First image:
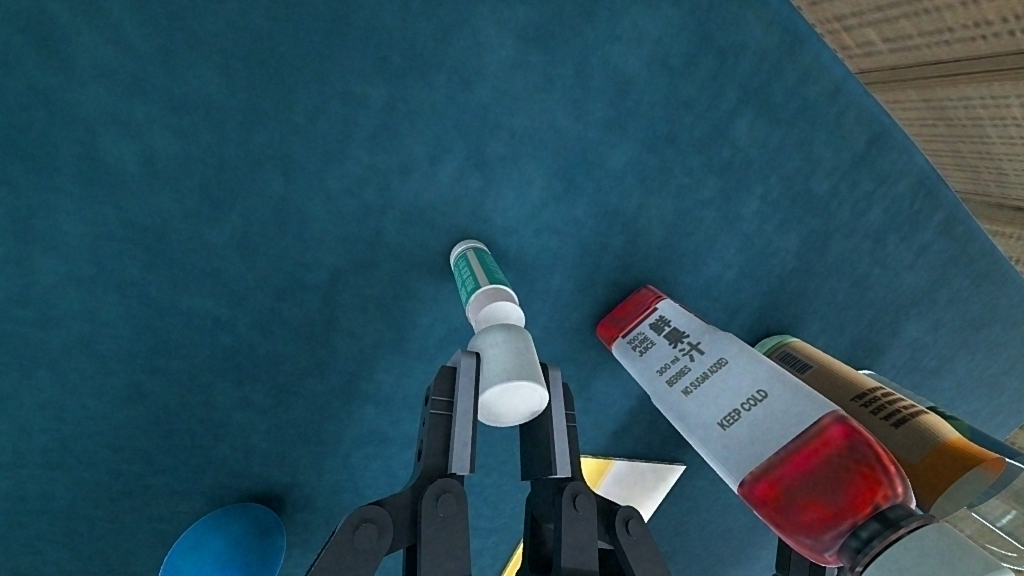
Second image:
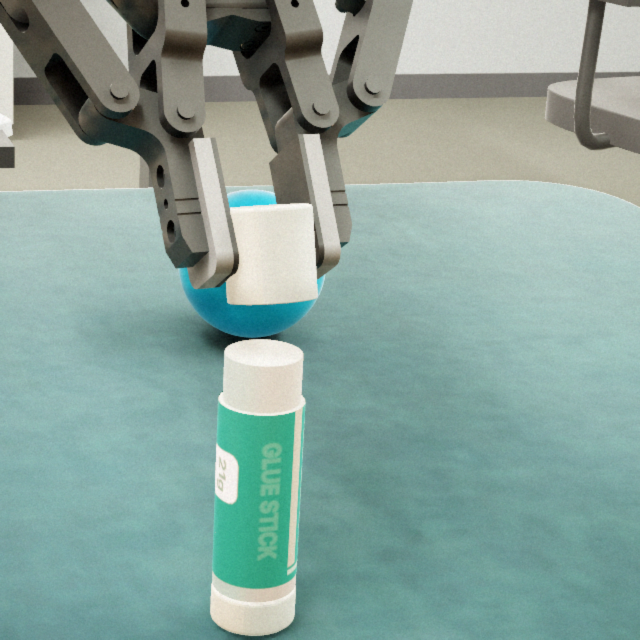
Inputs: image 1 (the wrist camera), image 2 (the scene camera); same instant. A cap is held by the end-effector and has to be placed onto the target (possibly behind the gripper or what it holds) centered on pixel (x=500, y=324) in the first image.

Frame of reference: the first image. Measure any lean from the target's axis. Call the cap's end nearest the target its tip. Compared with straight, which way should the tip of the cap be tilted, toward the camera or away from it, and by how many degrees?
Away from the camera, 12°
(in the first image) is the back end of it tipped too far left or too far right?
left
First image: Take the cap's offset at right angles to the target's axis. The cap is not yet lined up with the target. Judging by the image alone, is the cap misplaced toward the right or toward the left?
Toward the left
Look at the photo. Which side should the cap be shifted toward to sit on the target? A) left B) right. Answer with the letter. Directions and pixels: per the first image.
B
